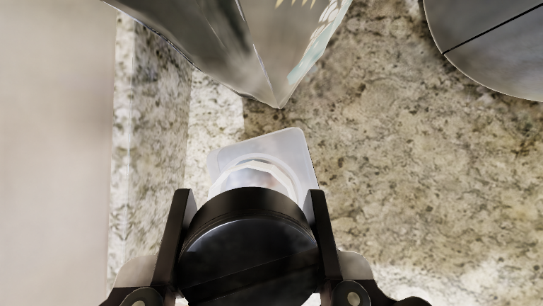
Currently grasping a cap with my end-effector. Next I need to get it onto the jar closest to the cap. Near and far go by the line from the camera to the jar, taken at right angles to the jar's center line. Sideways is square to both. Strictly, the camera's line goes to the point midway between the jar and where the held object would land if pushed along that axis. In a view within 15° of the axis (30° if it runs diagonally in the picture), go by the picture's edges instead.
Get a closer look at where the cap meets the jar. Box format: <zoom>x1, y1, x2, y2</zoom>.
<zoom>160, 106, 360, 306</zoom>
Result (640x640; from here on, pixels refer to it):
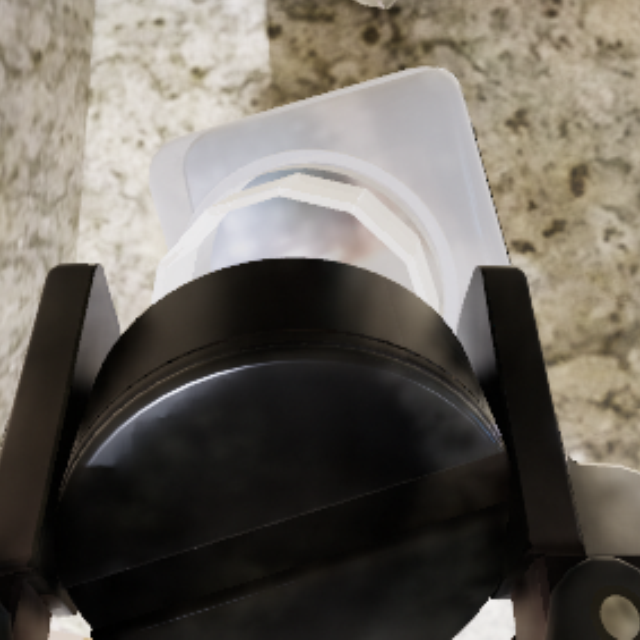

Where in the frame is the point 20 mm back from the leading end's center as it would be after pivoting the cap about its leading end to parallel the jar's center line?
(249, 508)

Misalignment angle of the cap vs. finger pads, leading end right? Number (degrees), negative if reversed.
-3

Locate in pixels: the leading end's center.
(287, 426)

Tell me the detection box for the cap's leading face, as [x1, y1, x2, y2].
[89, 254, 476, 570]

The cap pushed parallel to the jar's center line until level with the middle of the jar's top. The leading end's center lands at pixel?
(309, 378)

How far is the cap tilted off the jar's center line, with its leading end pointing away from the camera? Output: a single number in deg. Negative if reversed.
-7

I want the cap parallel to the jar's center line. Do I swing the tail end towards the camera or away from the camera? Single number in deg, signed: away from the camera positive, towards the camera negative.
-7

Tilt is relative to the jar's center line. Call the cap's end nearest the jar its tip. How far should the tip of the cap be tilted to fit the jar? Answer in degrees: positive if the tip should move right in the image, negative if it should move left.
+19°

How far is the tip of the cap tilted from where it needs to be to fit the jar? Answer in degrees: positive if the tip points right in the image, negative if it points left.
-19°

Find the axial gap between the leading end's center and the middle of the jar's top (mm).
16.4 mm

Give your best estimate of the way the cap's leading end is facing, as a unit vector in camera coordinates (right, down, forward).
[-0.11, -0.35, 0.93]

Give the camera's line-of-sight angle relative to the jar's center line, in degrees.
23 degrees

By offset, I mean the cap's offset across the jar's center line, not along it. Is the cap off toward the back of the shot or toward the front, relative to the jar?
Toward the back

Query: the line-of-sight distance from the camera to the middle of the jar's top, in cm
12.5 cm

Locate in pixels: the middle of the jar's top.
(287, 334)

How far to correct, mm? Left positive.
6.4 mm

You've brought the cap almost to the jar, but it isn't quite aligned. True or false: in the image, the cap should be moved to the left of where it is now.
True
